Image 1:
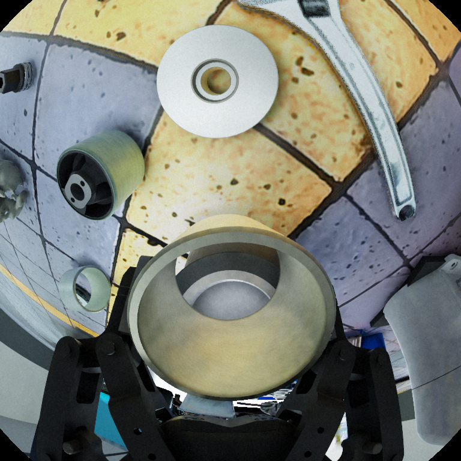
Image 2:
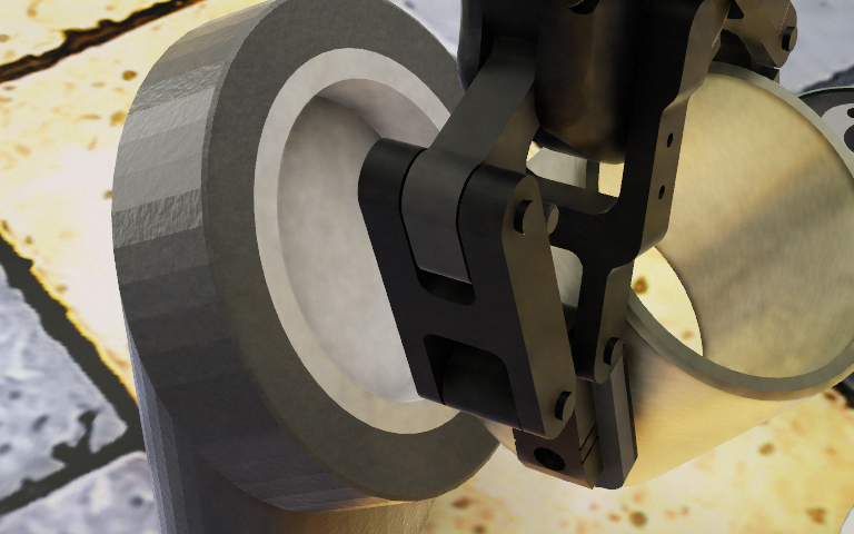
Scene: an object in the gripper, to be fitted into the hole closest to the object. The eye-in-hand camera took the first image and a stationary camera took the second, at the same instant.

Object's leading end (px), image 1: [228, 274]
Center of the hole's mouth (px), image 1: [230, 328]
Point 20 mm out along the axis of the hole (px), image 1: [227, 332]
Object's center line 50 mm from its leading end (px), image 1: [232, 321]
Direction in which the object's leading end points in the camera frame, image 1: [-0.04, -0.13, 0.99]
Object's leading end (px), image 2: [580, 331]
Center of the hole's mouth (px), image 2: [388, 239]
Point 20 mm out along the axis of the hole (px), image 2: [463, 220]
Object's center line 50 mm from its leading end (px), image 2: [710, 242]
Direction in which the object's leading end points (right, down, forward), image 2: [-0.42, 0.37, 0.83]
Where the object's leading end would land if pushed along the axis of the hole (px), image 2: [471, 351]
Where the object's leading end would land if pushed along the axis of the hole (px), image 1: [232, 279]

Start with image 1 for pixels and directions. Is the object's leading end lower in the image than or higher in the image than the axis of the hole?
Higher

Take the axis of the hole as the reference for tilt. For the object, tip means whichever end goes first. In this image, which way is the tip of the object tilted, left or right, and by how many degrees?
Left, 7 degrees

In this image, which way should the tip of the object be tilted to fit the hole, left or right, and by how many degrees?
Right, 7 degrees

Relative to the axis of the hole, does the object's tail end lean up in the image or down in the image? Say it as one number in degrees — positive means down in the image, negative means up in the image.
26

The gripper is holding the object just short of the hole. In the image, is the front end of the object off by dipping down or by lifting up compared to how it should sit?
up
